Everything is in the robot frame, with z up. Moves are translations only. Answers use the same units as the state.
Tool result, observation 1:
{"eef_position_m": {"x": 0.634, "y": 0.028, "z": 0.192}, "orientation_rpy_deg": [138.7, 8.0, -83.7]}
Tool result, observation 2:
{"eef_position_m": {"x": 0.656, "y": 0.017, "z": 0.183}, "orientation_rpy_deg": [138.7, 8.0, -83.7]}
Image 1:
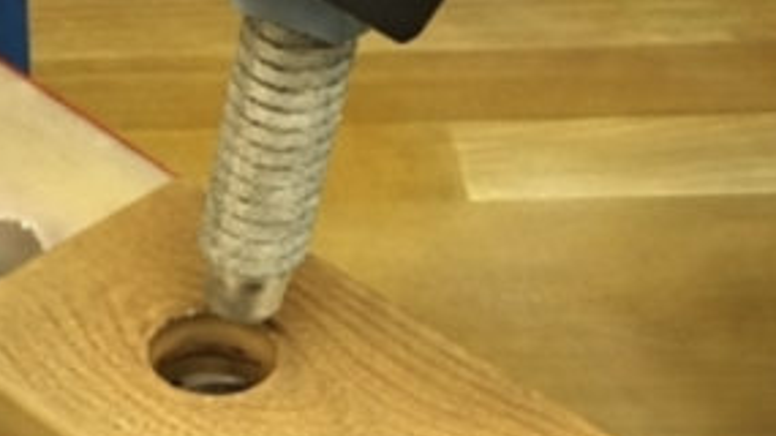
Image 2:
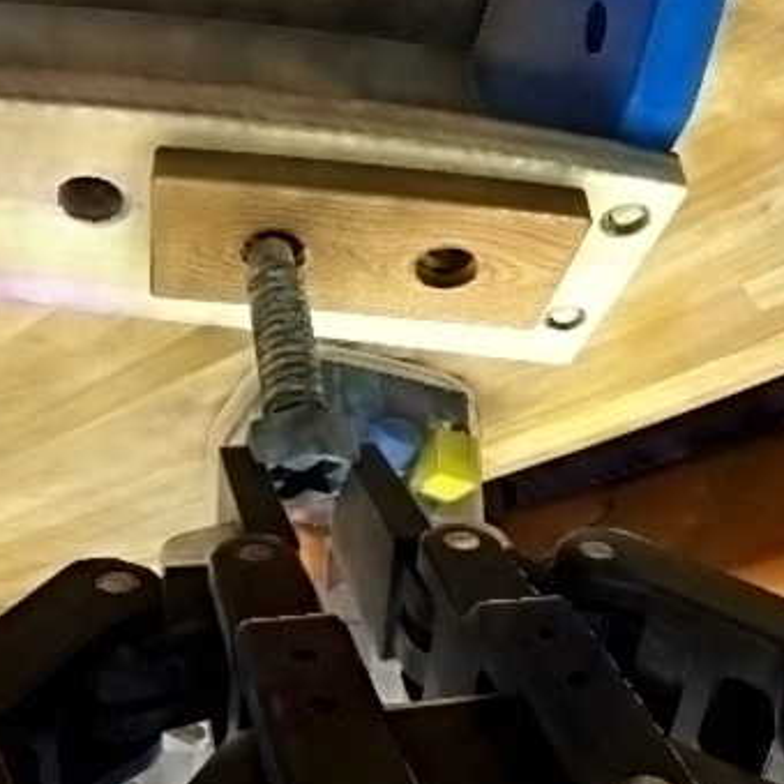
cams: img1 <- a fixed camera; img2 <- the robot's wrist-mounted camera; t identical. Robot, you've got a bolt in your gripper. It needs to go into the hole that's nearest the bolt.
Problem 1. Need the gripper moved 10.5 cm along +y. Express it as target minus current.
{"x": 0.000, "y": 0.105, "z": 0.000}
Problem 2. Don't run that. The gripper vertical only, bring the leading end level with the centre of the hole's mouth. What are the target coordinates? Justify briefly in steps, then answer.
Now at {"x": 0.656, "y": 0.017, "z": 0.183}
Move by {"x": 0.000, "y": 0.000, "z": -0.003}
x: 0.656 + 0.000 = 0.656
y: 0.017 + 0.000 = 0.017
z: 0.183 - 0.003 = 0.180
So: {"x": 0.656, "y": 0.017, "z": 0.180}
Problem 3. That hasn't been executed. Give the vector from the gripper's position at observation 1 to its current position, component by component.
{"x": 0.022, "y": -0.011, "z": -0.009}
